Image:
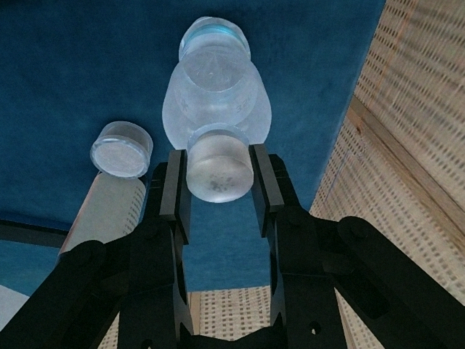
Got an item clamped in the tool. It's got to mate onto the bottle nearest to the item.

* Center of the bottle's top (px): (219, 150)
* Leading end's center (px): (219, 160)
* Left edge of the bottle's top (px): (187, 152)
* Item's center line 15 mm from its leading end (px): (220, 183)
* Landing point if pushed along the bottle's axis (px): (218, 154)
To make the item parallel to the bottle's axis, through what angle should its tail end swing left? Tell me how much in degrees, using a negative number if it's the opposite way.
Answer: +1.0
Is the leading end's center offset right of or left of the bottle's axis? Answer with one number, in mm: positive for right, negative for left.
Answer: -0.2
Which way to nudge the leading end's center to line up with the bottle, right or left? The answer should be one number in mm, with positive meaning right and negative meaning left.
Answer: +0.2
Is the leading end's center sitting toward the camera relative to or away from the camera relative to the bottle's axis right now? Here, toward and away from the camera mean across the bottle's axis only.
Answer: Away
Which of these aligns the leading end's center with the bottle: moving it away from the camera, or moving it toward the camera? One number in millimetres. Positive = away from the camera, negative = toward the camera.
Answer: -2.0
